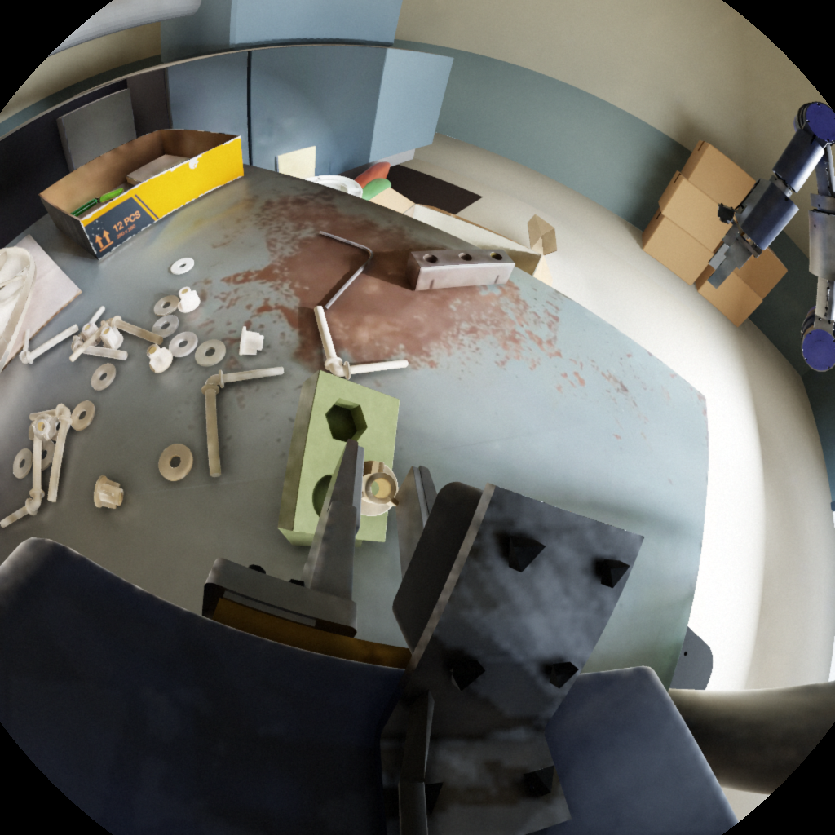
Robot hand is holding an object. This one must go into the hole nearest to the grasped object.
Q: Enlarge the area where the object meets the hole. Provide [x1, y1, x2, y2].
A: [270, 420, 420, 570]
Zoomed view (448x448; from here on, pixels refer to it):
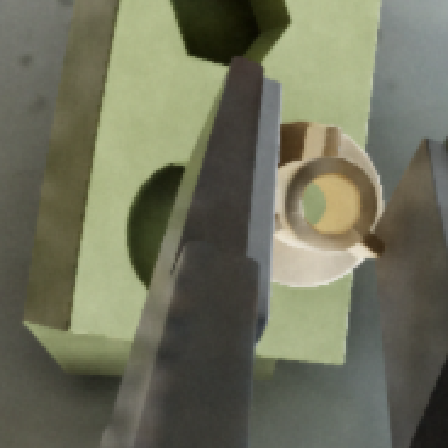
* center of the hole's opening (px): (197, 235)
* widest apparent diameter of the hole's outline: 154 px
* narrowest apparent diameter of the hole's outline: 137 px
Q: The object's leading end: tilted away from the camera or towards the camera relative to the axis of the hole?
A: away
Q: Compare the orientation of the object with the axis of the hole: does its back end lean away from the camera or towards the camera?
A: towards
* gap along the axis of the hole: 24 mm
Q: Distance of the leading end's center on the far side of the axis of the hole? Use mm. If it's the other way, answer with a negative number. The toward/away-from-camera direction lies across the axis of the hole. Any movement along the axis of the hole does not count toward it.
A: 5
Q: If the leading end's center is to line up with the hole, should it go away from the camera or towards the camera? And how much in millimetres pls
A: towards, 5 mm
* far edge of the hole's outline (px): (264, 231)
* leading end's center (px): (300, 204)
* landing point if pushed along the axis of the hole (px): (223, 210)
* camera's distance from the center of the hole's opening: 17.4 cm
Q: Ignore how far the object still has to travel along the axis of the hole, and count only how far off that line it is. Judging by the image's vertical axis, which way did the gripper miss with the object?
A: Up
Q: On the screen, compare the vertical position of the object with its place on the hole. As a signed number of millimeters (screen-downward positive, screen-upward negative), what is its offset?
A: -4 mm
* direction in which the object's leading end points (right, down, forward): [-0.34, 0.19, 0.92]
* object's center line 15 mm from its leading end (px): (325, 204)
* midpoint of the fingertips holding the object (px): (329, 159)
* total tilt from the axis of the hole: 19.2°
